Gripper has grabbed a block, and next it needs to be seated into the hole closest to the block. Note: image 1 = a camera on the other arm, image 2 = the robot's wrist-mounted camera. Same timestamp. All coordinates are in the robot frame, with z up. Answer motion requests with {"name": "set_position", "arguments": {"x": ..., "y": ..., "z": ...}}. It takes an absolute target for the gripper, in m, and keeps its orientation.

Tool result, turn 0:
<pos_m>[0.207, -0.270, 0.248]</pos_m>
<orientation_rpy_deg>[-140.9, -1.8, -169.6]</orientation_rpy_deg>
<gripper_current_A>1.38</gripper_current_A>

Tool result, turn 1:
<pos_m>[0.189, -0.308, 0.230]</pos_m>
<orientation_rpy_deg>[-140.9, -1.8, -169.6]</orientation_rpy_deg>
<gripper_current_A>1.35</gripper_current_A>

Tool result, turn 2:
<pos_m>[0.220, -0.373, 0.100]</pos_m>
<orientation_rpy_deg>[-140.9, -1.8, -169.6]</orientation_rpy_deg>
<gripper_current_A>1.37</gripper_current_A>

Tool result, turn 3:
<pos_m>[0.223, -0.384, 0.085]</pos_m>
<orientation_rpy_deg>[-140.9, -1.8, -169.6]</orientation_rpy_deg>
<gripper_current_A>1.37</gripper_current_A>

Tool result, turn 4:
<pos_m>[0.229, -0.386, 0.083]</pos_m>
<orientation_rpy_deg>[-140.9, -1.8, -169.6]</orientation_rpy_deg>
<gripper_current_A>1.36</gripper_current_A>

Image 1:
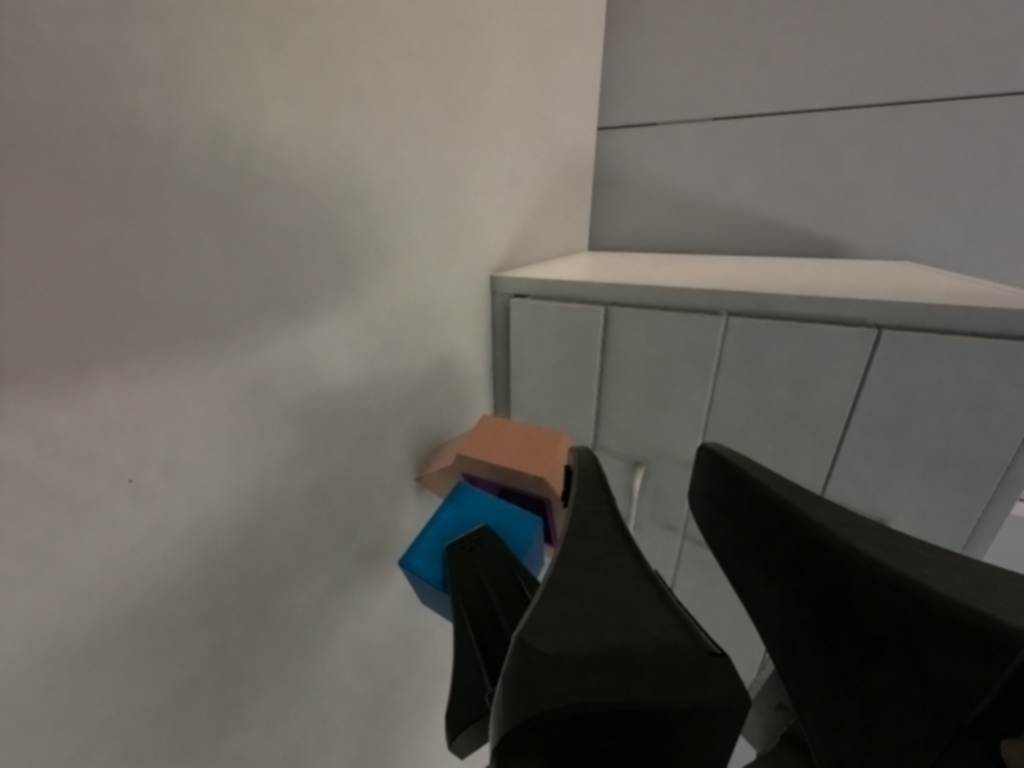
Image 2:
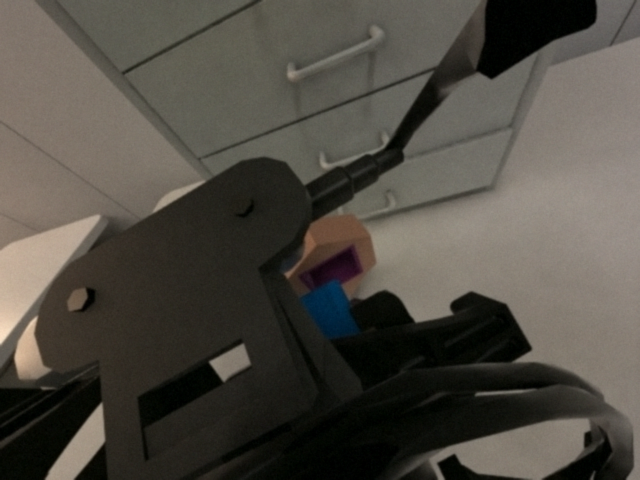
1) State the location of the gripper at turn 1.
[0.189, -0.308, 0.230]
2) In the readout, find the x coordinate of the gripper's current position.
0.229
